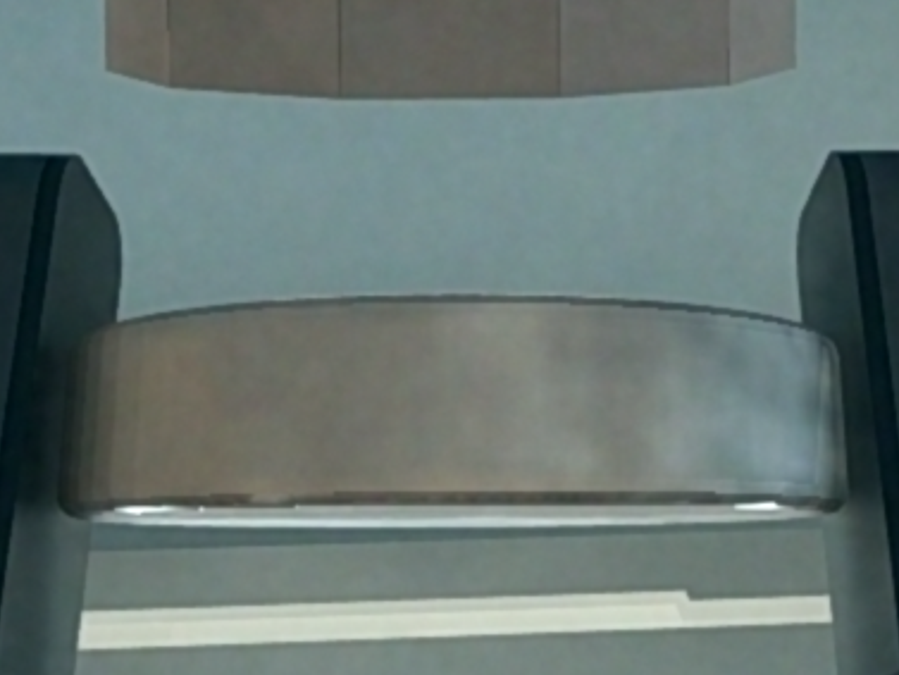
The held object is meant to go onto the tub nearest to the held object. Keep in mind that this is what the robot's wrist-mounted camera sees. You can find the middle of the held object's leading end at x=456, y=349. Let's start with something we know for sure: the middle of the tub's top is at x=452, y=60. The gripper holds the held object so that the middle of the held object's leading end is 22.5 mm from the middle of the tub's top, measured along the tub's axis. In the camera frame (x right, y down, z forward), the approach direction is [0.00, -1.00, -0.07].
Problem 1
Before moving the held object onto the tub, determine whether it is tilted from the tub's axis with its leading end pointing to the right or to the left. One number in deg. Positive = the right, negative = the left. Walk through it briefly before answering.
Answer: Leading end at x=456, y=349
10 mm back along its center line: x=455, y=482
If it were straight, that would be at x=456, y=475
The difference has a component of 1.1 px to the left
At about 12.99 px/mm, that's 1.1 / 12.99 = 0.1 mm
Its tail end leans asin(0.1 / 10) = 1° that way, so its leading end points to the right
Answer: 1

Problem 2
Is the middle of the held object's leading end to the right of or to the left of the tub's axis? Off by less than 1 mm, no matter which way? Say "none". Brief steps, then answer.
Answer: Leading end at x=456, y=349, tub at x=452, y=60
Gap along the axis ≈ 22.5 mm
Pushed straight on, it lands at x=455, y=61
Its miss has a component of 2.4 px to the right
Scale that way ≈ 12.97 px/mm
Offset = 2.4 / 12.97 = 0.2 mm
Answer: none

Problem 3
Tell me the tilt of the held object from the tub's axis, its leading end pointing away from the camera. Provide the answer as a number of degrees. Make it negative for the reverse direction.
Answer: 22

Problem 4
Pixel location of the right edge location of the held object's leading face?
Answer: x=828, y=348

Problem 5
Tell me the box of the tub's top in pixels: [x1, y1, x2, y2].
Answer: [105, 34, 789, 99]

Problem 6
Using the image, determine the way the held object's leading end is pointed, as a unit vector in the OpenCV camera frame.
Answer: [-0.01, -0.95, 0.32]
